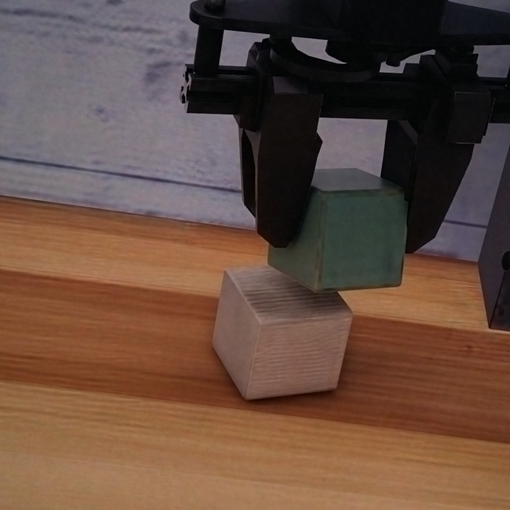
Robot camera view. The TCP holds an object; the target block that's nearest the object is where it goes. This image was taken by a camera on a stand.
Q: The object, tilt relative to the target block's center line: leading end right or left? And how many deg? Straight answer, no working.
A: right, 6°
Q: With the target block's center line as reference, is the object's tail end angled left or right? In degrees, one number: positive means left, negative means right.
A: 6
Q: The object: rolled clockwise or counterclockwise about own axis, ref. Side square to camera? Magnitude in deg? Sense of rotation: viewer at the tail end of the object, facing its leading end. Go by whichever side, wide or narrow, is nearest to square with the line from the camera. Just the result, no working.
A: counterclockwise, 32°
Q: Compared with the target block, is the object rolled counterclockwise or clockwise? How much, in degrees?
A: counterclockwise, 4°
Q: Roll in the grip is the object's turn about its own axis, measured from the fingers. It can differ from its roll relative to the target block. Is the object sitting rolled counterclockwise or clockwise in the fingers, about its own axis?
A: counterclockwise
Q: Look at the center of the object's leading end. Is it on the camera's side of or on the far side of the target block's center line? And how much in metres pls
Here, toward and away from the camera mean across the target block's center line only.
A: camera's side, 0.0037 m
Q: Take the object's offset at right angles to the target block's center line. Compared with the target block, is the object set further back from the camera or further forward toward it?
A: Further forward
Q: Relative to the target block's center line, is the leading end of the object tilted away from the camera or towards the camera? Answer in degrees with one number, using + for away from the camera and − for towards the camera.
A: -15
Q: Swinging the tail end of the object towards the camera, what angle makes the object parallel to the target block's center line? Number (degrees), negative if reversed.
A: 15
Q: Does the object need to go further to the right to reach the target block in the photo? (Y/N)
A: N
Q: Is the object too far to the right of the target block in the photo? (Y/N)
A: Y
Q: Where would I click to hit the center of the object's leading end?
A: (333, 276)
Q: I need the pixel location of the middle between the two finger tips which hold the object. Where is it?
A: (336, 231)
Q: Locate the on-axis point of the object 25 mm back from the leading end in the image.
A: (341, 192)
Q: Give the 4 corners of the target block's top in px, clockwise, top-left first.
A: (223, 266), (314, 259), (355, 312), (259, 321)
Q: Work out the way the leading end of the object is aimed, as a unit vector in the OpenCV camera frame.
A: [-0.08, 0.96, 0.26]
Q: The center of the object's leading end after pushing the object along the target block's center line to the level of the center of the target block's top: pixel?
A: (327, 303)
